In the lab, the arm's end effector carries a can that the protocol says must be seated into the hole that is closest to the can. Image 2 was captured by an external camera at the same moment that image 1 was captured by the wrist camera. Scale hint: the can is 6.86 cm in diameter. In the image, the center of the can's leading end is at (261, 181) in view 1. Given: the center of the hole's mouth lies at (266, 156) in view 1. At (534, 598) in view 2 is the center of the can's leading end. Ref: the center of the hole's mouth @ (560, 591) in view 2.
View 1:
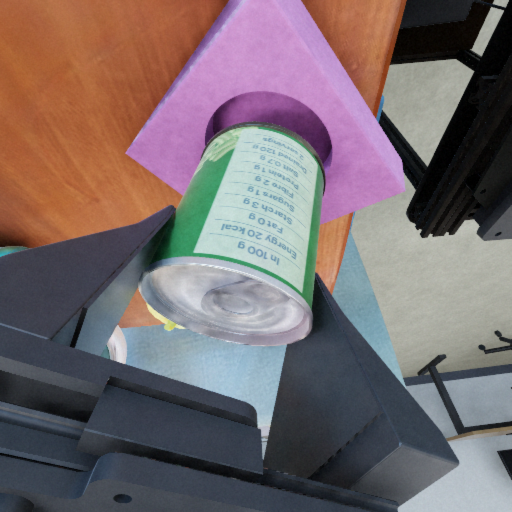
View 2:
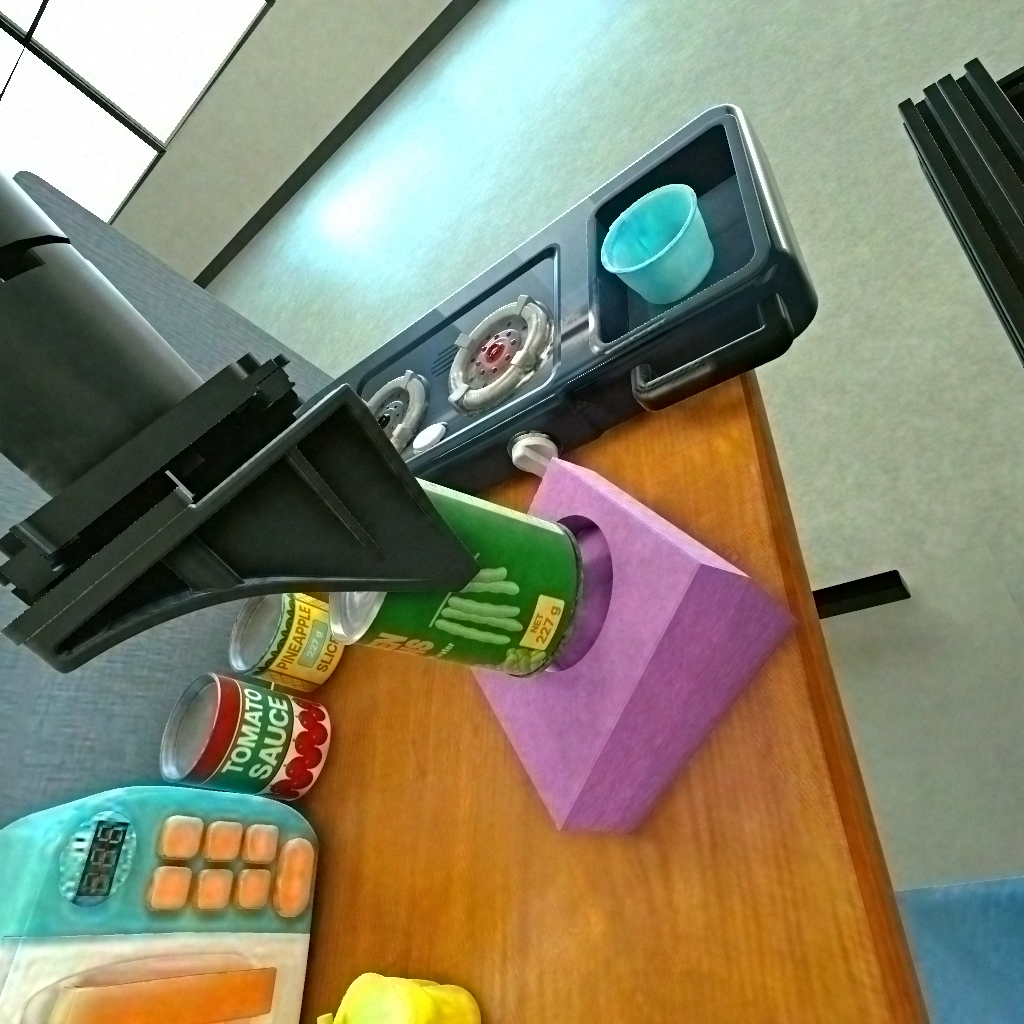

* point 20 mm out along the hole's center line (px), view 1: (260, 181)
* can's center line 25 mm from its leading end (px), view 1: (252, 213)
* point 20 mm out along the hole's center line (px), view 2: (523, 583)
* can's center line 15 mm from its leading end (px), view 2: (505, 590)
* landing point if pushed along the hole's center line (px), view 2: (560, 603)
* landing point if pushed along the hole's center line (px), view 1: (266, 164)

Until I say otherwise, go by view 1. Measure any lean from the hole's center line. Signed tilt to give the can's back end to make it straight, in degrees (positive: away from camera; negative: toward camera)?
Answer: +2°

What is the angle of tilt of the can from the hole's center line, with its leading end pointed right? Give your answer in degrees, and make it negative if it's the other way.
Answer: +1

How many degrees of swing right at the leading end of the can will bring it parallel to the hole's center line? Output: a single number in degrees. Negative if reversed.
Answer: -1

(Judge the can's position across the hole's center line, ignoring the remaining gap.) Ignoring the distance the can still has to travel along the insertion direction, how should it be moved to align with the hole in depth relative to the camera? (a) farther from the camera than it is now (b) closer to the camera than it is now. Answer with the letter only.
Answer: b

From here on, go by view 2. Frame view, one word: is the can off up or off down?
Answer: down

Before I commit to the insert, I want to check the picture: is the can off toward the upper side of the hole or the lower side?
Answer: It's off toward the lower side in the picture.
